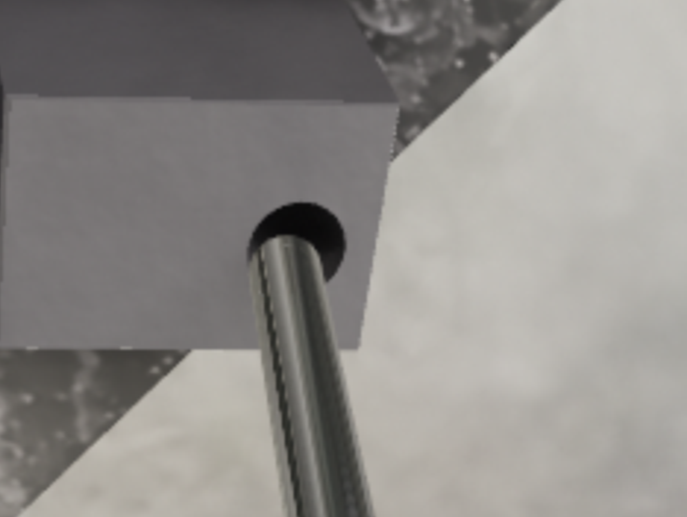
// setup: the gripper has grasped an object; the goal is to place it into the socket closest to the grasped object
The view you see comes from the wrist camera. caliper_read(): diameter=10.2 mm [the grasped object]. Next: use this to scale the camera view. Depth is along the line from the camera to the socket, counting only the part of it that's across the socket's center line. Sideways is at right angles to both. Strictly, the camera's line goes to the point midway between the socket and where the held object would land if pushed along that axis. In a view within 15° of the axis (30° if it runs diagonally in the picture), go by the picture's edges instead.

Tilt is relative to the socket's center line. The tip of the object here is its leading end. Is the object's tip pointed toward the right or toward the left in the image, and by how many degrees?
Toward the right, 4°

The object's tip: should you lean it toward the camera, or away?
toward

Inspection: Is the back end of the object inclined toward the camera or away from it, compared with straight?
The back end is inclined 6° toward the camera.

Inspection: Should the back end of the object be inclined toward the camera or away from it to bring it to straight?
The back end should be inclined 6° away from the camera.

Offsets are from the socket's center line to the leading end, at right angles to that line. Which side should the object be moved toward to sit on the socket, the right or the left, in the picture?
right

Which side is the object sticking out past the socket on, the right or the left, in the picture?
left

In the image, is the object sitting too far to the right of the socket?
No
